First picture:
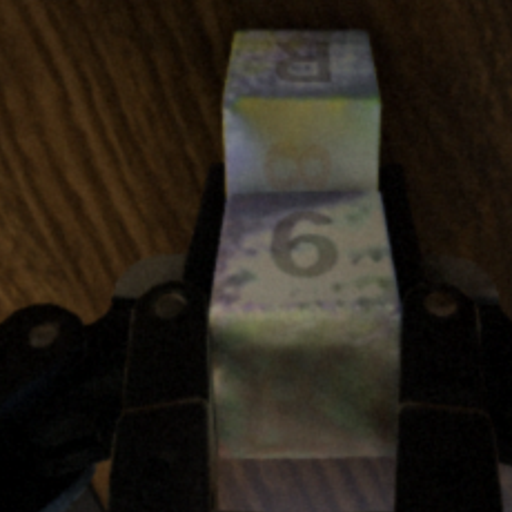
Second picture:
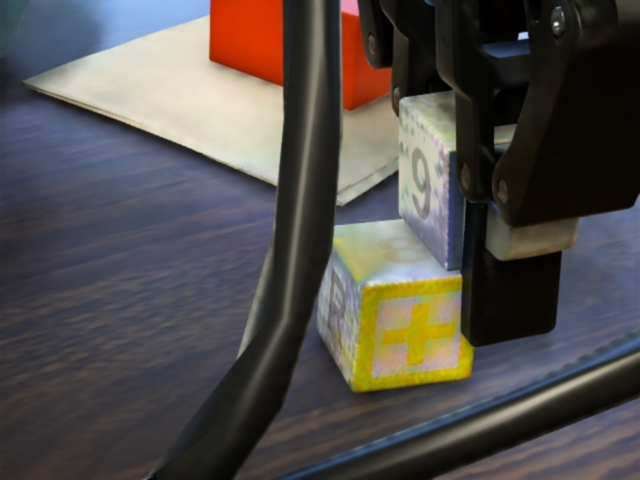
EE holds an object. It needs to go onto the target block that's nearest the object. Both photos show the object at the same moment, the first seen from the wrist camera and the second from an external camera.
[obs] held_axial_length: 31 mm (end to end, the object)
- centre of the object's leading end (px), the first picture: (304,254)
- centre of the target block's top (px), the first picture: (301,167)
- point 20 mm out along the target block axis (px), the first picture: (302,245)
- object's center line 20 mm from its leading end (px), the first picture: (305,335)
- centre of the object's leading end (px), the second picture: (479,233)
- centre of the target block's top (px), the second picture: (402,248)
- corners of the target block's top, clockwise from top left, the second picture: (321,224), (438,213), (486,272), (362,286)
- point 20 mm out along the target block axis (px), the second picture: (409,169)
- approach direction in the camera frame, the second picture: [-0.05, 0.88, 0.47]
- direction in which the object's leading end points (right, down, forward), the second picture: [0.01, 0.87, 0.49]
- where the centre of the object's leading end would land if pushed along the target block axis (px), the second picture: (479,239)
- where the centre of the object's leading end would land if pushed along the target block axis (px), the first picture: (304,248)

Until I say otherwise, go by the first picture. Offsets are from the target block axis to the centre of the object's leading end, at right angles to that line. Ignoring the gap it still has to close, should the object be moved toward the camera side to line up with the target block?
Yes

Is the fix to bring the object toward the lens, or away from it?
Toward the lens, 19.3 mm.

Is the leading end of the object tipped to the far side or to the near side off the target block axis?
far side

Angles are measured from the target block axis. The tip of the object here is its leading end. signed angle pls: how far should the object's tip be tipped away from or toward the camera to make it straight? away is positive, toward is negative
-4°

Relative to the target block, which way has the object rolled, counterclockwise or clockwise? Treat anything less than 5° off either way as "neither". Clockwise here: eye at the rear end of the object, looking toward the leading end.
neither

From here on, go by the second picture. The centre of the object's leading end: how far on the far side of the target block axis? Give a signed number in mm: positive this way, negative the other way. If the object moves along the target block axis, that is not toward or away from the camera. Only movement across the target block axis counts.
8.2

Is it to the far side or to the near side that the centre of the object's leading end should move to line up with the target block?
near side
